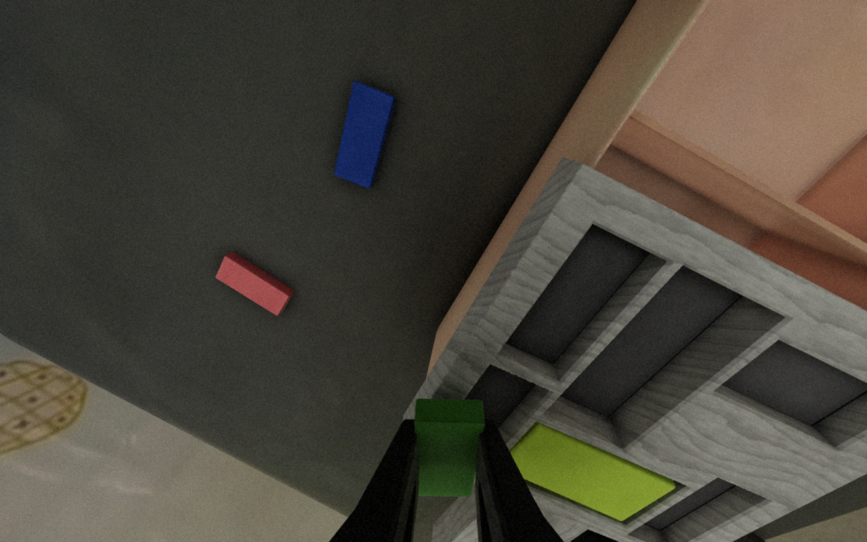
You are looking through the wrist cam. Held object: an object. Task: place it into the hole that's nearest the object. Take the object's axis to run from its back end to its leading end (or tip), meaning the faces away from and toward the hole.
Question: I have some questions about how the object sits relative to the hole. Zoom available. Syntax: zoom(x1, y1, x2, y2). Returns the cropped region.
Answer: zoom(330, 210, 640, 520)
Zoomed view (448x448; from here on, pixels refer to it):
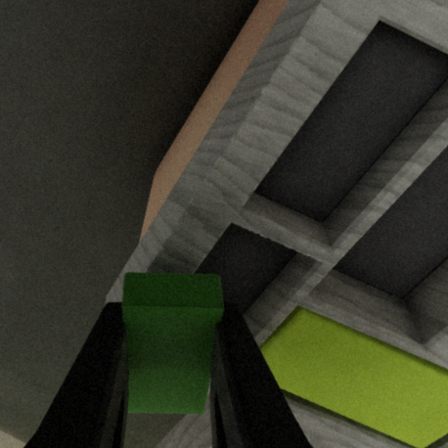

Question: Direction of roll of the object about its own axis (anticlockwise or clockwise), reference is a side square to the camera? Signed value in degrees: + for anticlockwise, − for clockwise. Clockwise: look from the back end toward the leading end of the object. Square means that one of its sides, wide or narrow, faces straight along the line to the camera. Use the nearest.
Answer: -3

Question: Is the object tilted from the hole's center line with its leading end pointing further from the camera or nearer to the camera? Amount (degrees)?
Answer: nearer, 7°

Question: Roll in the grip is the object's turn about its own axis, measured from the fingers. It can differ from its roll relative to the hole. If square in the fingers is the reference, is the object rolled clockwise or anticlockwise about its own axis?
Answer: clockwise

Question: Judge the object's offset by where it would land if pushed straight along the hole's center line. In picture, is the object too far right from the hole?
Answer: No

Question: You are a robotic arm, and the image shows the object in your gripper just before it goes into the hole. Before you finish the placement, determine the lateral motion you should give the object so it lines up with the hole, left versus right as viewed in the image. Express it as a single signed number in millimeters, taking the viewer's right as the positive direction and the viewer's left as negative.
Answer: +12.9 mm

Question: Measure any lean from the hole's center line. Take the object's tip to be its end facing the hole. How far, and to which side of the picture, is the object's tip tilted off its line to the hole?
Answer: 5° to the left

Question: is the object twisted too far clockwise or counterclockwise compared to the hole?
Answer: counterclockwise

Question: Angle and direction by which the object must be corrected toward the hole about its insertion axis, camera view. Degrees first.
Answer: 23° clockwise
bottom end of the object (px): (167, 331)
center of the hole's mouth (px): (224, 306)
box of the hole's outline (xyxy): [142, 223, 320, 374]
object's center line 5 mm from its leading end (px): (167, 354)
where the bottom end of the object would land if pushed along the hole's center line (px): (169, 302)
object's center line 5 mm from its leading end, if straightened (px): (165, 353)
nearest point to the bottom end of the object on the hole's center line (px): (225, 337)
